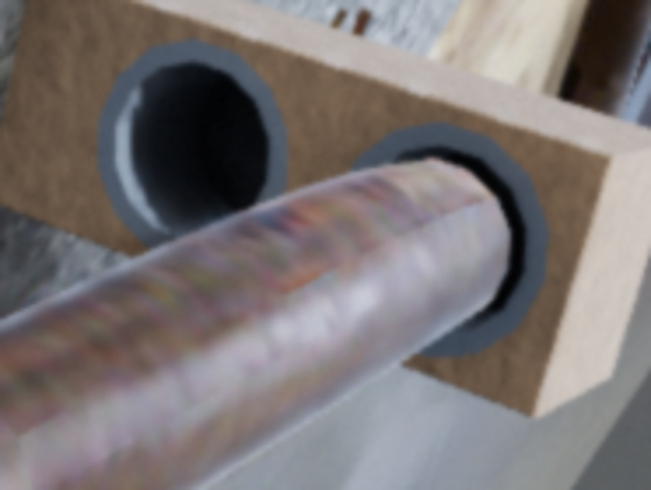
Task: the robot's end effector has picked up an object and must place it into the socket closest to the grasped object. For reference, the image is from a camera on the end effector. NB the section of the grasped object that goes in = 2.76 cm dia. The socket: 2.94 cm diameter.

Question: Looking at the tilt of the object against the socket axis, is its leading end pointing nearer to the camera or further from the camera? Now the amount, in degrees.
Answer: 0°
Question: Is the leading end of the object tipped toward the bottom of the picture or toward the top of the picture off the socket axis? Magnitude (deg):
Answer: up, 4°
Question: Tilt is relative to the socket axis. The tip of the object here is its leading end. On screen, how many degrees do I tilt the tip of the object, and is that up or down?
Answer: 4°, down
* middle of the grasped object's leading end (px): [431, 242]
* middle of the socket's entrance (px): [436, 241]
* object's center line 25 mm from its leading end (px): [365, 273]
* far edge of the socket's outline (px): [353, 264]
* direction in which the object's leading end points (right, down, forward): [0.45, -0.20, 0.87]
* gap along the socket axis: 2.3 mm
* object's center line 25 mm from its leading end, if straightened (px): [361, 261]
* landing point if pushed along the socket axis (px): [437, 240]
